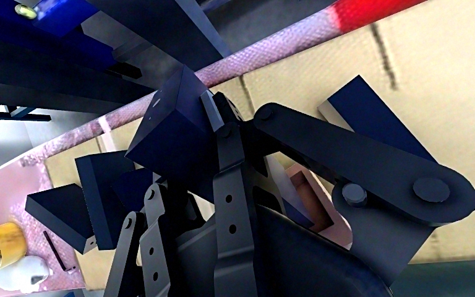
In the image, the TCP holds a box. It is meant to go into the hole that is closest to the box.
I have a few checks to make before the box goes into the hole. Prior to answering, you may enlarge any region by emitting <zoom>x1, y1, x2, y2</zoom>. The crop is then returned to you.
<zoom>140, 27, 410, 297</zoom>
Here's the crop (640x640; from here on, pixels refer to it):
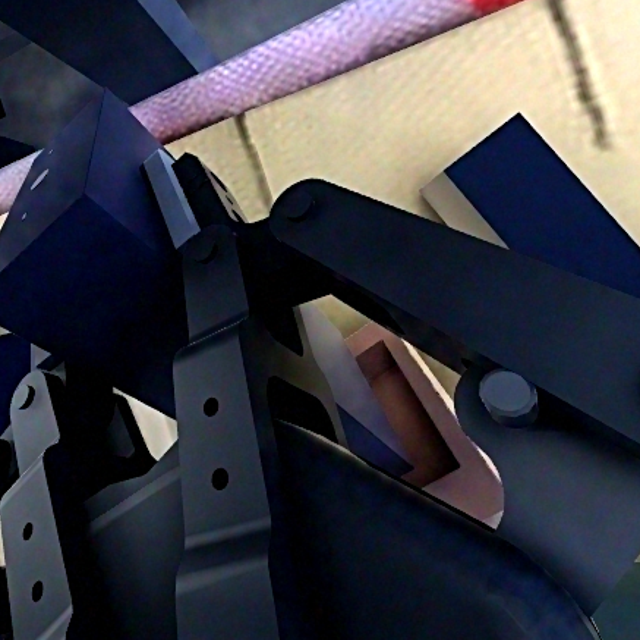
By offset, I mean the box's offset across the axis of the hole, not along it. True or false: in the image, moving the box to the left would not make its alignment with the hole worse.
False
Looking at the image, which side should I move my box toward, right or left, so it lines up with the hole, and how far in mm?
Right, 10 mm
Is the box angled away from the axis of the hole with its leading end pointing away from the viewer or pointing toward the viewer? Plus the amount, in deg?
Away, 15 degrees
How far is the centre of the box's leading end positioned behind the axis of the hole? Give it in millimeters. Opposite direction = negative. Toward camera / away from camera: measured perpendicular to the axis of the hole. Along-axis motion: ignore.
7
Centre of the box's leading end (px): (339, 408)
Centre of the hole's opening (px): (375, 413)
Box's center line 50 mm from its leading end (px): (279, 358)
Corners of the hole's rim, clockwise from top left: (321, 380), (382, 338), (461, 466), (366, 518)
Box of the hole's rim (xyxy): [321, 338, 461, 518]
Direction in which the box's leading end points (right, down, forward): [0.61, 0.55, 0.57]
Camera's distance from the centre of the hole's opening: 20.9 cm
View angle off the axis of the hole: 46 degrees
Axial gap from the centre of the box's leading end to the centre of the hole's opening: 10 mm
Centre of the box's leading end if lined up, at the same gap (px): (362, 400)
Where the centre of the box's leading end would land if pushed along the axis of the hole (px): (351, 420)
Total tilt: 15 degrees
